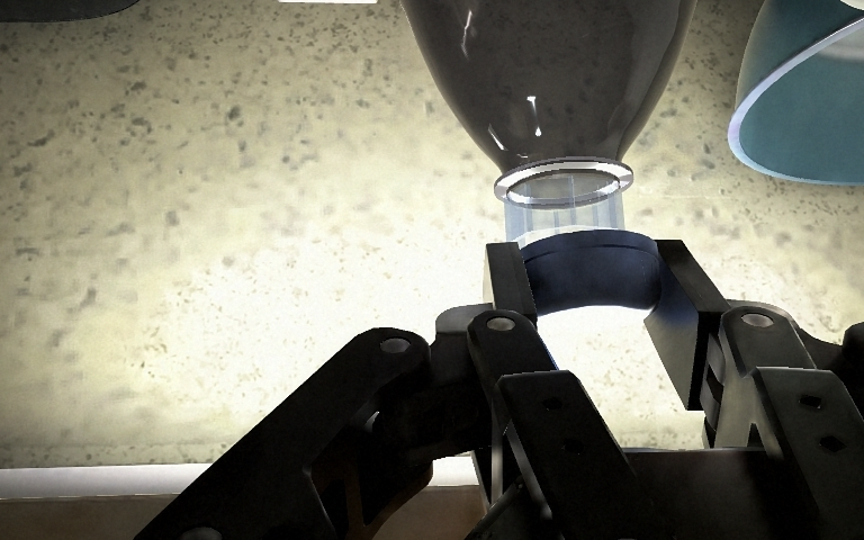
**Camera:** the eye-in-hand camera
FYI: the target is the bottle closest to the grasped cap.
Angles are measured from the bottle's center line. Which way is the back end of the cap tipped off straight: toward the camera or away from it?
The back end is tipped toward the camera.
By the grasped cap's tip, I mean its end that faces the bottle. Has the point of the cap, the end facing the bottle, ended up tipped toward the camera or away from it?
Away from it
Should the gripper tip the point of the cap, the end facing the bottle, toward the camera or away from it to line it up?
Toward the camera
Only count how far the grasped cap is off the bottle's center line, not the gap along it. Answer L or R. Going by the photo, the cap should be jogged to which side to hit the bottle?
L
